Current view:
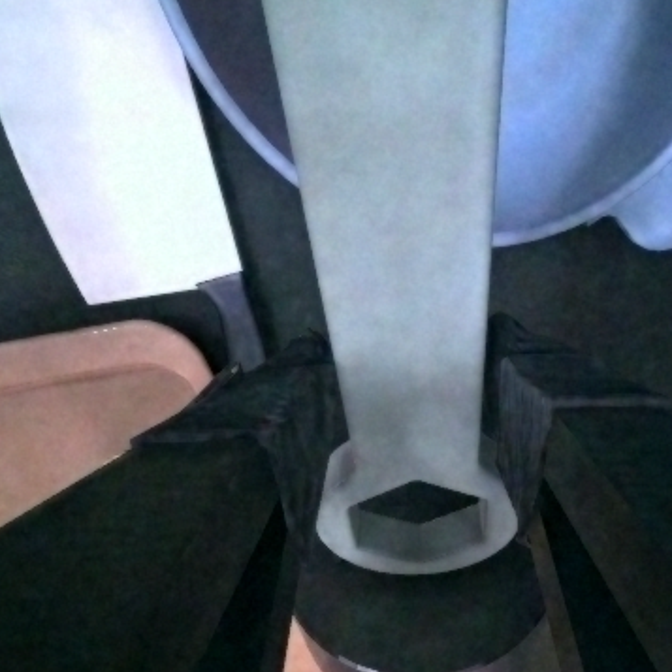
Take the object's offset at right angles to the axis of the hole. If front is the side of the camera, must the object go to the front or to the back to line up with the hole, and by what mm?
To the back, 8.4 mm.

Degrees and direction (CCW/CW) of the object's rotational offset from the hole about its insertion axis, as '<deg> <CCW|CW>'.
2 CW

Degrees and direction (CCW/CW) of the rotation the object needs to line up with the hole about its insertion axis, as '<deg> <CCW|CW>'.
2 CCW

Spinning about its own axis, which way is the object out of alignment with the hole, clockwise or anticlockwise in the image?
It's out clockwise.
